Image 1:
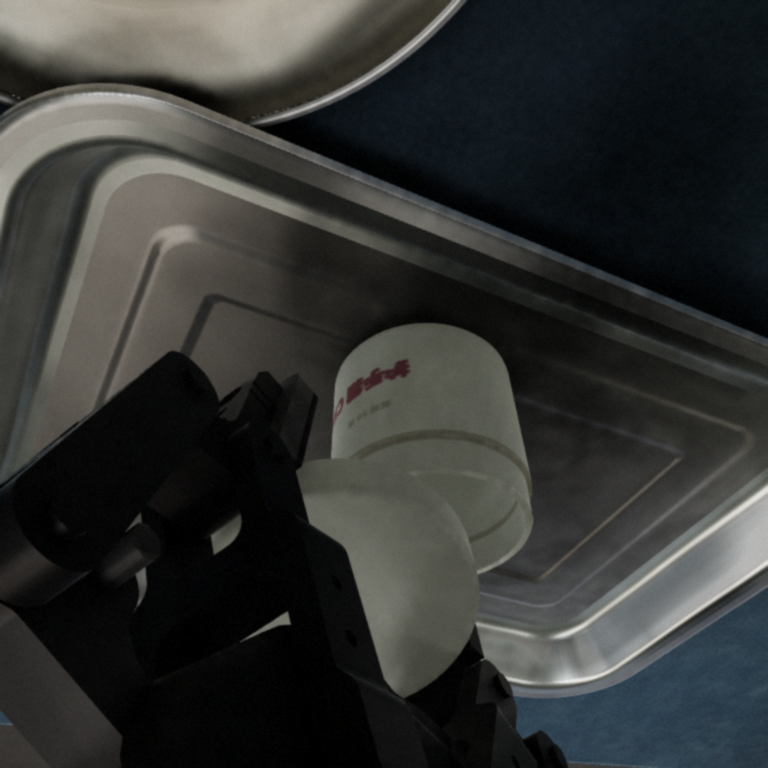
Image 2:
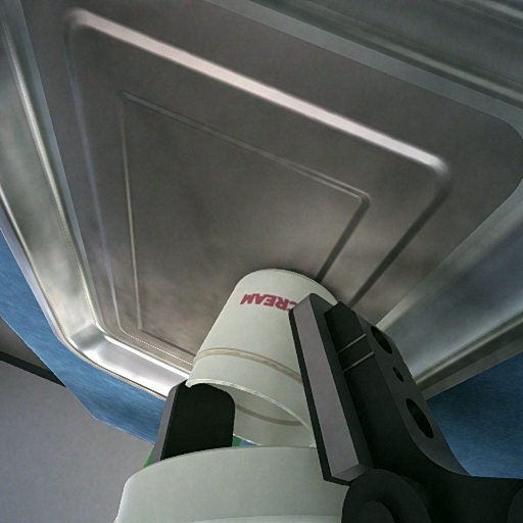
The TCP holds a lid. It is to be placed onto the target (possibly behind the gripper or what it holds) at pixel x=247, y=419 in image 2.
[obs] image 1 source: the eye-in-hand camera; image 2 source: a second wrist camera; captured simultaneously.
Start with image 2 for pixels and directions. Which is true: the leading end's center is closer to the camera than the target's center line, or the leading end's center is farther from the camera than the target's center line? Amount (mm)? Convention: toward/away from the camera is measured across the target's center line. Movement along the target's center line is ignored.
24.2 mm closer

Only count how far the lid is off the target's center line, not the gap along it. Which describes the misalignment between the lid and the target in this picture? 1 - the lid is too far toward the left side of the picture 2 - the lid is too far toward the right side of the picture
2

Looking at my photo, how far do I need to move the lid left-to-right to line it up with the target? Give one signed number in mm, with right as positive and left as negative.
-7.6 mm

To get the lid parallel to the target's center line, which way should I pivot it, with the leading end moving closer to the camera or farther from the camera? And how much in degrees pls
5° closer

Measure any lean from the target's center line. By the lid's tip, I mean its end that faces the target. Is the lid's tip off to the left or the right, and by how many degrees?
The left, 21°

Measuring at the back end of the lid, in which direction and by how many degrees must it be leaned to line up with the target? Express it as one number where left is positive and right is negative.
+21°
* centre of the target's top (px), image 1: (433, 530)
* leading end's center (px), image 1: (339, 574)
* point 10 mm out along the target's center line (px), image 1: (436, 569)
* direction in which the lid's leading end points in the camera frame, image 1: [-0.06, -0.41, 0.91]
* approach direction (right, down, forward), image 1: [-0.03, -0.72, 0.69]
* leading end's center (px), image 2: (255, 489)
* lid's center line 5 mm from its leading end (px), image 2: (256, 518)
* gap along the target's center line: 19.8 mm
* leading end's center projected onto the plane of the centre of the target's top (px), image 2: (282, 400)
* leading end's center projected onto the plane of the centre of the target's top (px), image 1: (340, 493)
